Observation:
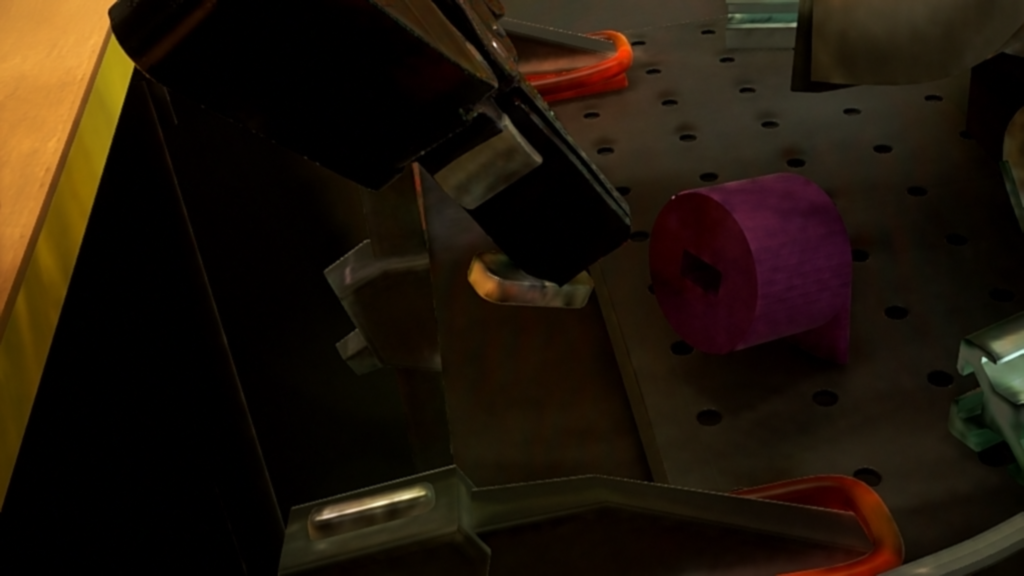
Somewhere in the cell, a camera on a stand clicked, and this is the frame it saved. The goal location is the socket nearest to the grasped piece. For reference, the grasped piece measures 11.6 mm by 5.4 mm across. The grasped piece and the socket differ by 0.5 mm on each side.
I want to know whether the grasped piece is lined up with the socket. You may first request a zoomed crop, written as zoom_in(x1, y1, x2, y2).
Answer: zoom_in(370, 146, 800, 576)
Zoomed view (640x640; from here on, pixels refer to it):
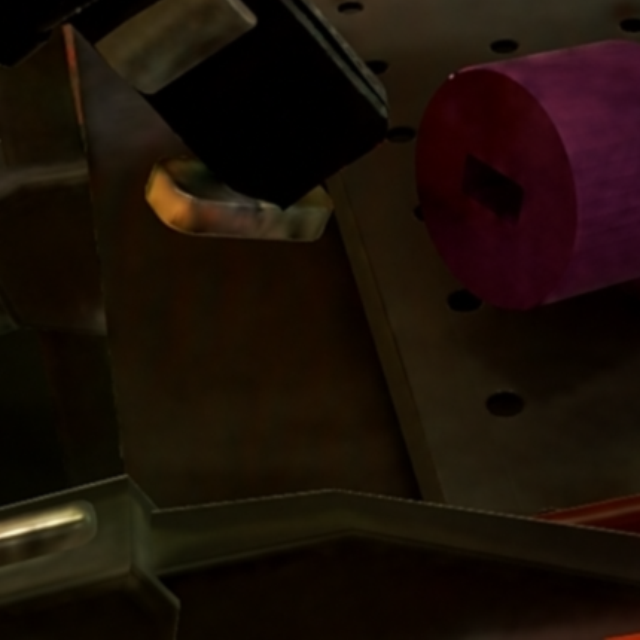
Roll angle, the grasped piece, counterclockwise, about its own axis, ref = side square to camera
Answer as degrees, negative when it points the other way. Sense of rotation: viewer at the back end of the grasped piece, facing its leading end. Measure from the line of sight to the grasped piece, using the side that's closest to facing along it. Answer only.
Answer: -31
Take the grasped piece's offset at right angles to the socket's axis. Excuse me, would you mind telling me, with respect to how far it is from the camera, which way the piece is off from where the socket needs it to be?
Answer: Too far from the camera
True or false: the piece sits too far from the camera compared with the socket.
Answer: True
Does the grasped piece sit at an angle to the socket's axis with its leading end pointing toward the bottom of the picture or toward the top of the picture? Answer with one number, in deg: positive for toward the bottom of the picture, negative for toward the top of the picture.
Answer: +14
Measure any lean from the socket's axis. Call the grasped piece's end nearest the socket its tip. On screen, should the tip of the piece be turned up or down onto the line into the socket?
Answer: up
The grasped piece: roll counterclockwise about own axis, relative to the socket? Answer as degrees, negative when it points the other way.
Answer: -8
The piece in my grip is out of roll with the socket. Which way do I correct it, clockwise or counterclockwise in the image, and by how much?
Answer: Counterclockwise, by 8°.
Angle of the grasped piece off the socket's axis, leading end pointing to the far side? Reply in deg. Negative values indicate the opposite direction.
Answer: +4
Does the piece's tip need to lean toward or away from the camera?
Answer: It needs to lean toward the camera.
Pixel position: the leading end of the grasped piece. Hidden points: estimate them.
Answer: (317, 204)
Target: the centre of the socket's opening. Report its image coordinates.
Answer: (491, 189)
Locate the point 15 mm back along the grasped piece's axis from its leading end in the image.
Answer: (226, 198)
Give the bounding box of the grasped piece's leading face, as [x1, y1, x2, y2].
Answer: [293, 168, 341, 241]
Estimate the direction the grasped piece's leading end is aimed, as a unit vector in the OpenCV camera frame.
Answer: [0.83, 0.06, 0.55]
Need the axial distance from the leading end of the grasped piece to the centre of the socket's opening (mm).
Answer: 27.2 mm
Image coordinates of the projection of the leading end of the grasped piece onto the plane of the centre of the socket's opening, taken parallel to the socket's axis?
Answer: (469, 169)
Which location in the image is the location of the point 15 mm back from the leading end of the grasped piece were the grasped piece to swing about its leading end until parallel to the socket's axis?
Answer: (225, 225)
